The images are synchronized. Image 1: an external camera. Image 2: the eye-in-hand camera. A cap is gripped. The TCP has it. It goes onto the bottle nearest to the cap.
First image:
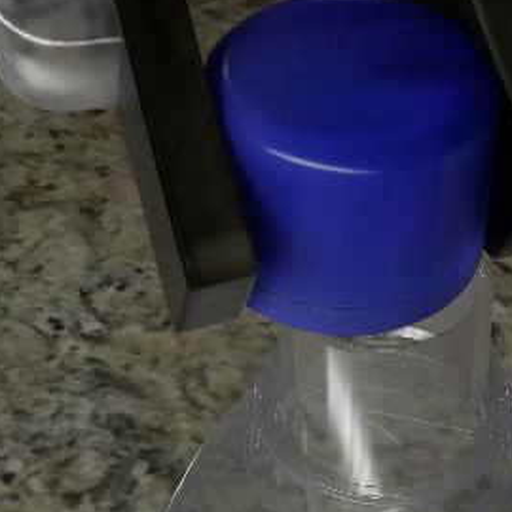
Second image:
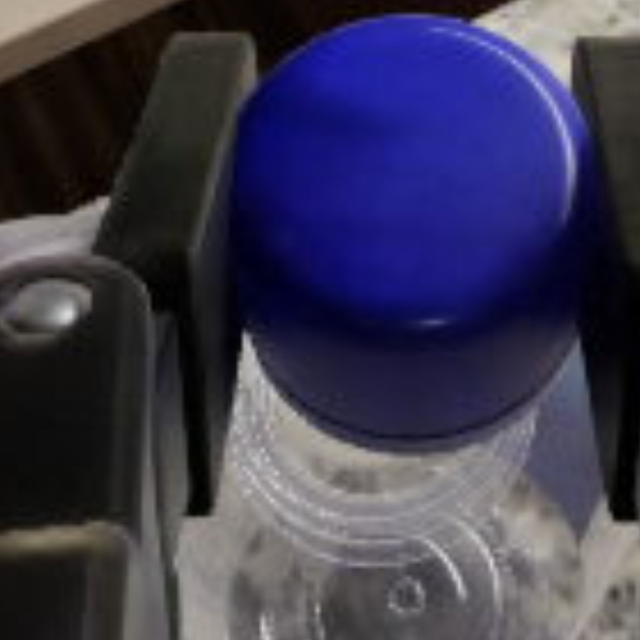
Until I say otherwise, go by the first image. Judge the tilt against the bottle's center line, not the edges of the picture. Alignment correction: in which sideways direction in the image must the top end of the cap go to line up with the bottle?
Left
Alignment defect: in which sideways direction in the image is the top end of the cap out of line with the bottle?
Right
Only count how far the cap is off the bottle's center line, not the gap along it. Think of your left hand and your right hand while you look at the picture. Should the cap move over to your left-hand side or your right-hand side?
It should move over to the right-hand side.
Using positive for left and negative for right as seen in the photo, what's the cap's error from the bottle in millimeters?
+4.6 mm
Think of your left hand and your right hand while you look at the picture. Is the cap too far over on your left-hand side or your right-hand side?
It's too far over on the left-hand side.
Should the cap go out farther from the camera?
Yes
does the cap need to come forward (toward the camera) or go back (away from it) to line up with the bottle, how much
back, 1.4 mm
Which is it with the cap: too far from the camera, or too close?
Too close to the camera, 1.4 mm.
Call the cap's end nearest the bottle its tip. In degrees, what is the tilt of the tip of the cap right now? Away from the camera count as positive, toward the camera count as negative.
+6°
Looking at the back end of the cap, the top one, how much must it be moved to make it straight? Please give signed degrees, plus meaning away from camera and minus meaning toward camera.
+6°
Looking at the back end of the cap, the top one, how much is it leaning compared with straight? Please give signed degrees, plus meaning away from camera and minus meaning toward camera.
-6°
